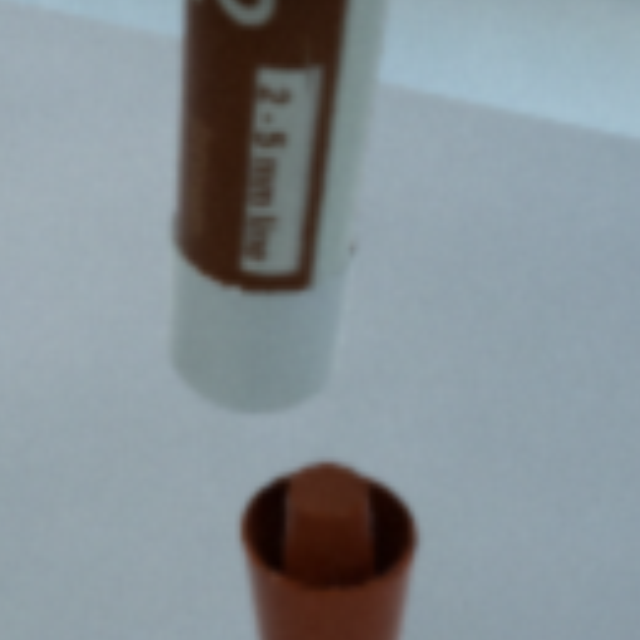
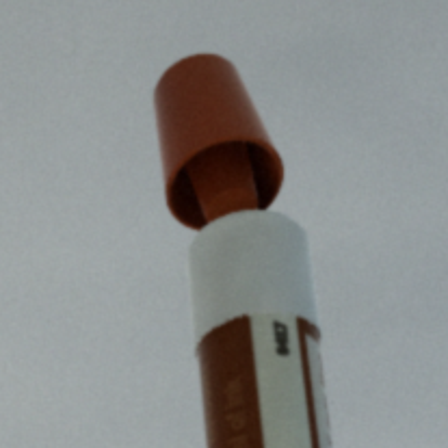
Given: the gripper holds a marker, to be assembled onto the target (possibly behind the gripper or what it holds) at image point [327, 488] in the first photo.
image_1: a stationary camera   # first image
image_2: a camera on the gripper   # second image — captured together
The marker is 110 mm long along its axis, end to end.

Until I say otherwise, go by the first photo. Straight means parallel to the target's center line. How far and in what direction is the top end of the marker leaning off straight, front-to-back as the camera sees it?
10° toward the camera
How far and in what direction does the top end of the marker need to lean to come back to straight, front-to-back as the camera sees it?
10° away from the camera
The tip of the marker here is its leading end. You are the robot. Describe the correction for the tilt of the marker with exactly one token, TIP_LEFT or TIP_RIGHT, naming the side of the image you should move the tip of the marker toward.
TIP_RIGHT
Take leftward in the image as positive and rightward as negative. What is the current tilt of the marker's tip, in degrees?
5°
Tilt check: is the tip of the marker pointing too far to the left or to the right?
left
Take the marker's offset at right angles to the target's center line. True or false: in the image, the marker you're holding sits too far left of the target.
True
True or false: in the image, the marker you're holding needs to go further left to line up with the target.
False
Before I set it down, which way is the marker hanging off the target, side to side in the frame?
Left
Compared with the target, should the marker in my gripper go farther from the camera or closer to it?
It should go closer to the camera.
